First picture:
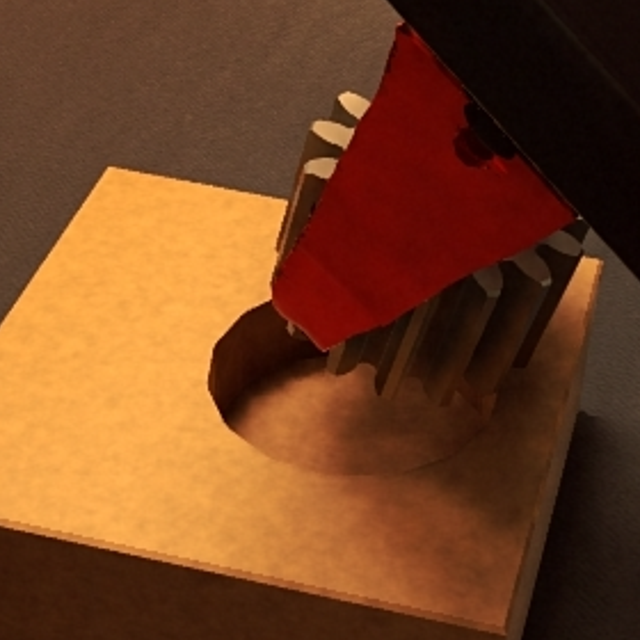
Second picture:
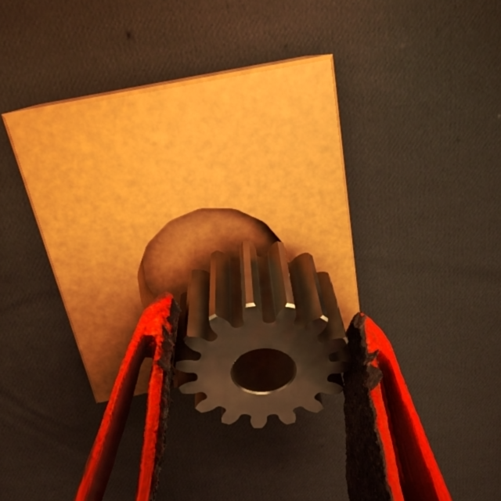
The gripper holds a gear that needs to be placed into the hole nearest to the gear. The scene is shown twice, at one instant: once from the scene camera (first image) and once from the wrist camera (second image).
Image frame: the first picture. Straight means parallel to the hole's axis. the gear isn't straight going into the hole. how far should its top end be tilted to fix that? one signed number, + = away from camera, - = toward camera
+8°
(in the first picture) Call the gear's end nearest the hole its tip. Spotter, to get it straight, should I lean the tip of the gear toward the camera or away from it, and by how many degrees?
Toward the camera, 8°
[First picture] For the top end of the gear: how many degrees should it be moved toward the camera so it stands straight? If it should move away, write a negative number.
-8°
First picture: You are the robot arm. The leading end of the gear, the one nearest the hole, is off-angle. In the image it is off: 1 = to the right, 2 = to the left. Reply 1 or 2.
2
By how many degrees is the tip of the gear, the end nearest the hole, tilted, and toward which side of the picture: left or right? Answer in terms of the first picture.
12° to the left
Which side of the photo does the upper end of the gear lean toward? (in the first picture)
The right.
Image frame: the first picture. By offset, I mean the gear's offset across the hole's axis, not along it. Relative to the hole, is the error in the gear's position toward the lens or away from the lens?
Away from the lens
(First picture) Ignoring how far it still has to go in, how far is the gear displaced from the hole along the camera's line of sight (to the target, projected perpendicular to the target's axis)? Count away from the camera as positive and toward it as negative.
+9.0 mm
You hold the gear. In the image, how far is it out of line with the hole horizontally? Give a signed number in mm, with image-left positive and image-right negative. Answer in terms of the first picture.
-7.4 mm
